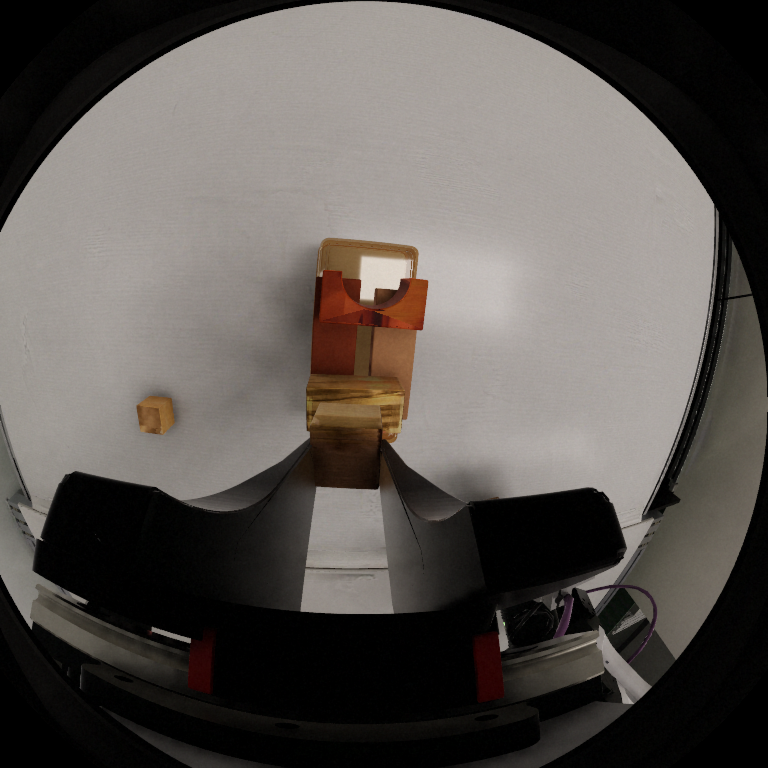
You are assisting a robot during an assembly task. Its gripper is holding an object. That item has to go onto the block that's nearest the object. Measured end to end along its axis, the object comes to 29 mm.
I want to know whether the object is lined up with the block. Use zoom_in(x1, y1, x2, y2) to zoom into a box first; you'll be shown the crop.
zoom_in(250, 300, 440, 490)
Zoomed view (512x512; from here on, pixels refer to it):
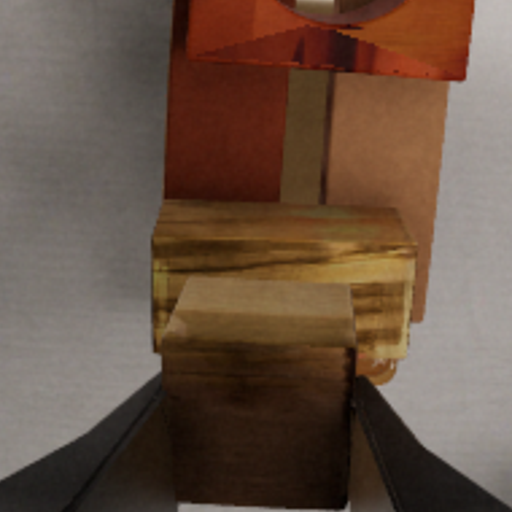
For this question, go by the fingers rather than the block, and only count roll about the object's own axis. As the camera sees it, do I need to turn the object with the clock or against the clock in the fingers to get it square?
against
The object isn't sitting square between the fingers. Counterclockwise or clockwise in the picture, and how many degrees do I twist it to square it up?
Counterclockwise, 2.2°
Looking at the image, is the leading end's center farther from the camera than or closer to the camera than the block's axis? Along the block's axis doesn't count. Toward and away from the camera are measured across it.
closer
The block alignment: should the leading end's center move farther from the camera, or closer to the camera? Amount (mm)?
6.1 mm farther
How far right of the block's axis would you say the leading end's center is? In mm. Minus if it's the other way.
-4.4
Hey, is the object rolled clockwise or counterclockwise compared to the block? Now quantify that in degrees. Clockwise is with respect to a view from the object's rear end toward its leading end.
0.3 degrees counterclockwise
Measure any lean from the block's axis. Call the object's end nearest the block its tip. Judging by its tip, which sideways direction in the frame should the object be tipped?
Left
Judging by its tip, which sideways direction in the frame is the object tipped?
Right
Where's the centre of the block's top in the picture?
(283, 301)
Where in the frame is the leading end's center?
(266, 354)
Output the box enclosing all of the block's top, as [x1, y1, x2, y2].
[150, 235, 420, 361]
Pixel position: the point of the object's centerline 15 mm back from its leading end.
(261, 390)
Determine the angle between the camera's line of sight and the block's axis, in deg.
22.9
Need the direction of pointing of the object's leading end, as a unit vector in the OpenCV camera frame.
[-0.05, -0.26, 0.96]
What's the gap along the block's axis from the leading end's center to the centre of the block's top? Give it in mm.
38.3 mm
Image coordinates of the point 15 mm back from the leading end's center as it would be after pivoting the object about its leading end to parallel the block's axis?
(269, 394)
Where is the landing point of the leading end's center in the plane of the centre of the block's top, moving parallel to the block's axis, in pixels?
(261, 278)
